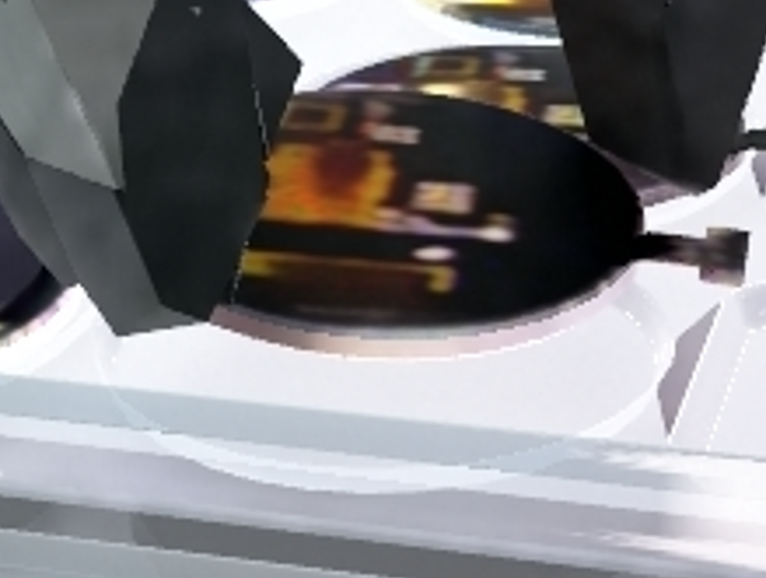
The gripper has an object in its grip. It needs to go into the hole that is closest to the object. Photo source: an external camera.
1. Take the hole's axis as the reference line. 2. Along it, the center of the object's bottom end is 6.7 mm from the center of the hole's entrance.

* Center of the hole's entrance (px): (381, 333)
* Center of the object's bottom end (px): (380, 231)
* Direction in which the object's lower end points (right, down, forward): [-0.01, 0.85, 0.52]
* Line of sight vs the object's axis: 62°
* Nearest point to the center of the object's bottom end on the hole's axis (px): (380, 262)
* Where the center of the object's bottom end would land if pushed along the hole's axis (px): (381, 301)

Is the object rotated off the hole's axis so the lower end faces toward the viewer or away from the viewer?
Away

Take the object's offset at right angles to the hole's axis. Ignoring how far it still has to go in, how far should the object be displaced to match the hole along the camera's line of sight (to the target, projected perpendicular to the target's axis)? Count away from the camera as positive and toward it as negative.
-6.7 mm

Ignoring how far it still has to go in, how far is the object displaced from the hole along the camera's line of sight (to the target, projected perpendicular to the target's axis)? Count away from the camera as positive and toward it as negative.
+6.7 mm

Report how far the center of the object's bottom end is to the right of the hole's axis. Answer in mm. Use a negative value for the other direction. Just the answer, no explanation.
0.0

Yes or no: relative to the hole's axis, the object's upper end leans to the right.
Yes

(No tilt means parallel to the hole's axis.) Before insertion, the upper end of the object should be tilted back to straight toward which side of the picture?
Left
